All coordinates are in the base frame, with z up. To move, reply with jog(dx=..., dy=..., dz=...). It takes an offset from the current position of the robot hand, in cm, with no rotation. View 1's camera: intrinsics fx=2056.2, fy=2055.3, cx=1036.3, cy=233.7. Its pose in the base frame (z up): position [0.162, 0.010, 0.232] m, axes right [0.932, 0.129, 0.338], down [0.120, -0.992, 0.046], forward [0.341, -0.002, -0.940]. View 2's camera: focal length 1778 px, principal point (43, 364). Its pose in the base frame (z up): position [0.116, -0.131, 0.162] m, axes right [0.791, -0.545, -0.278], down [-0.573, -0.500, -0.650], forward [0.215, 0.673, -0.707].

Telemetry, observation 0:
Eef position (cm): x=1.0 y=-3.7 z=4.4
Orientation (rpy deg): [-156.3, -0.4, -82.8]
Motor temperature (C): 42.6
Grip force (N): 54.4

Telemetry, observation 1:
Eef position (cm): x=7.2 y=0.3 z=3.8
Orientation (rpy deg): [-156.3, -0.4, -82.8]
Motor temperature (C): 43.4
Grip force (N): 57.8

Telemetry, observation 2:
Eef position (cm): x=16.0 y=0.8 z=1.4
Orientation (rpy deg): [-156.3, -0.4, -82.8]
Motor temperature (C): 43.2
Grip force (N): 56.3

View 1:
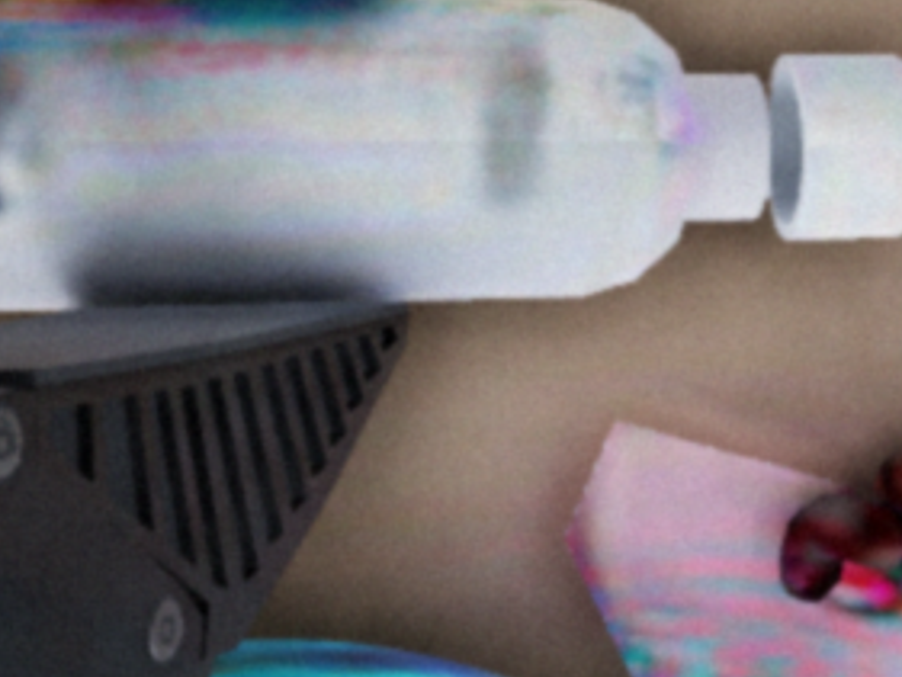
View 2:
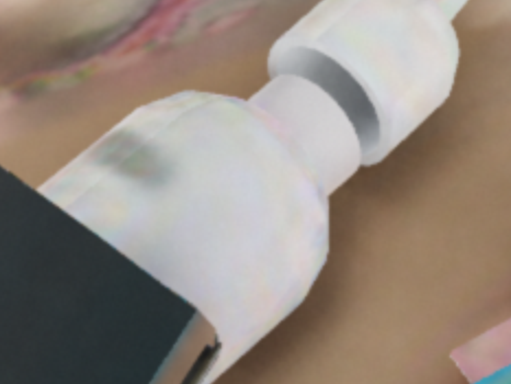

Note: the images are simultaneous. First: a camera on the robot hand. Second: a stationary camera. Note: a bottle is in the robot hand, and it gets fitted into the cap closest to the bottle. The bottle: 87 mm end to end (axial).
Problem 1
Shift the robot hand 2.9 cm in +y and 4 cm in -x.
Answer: jog(dx=-4.0, dy=2.9, dz=0.0)
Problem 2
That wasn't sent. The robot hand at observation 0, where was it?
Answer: x=1.0 y=-3.7 z=4.4
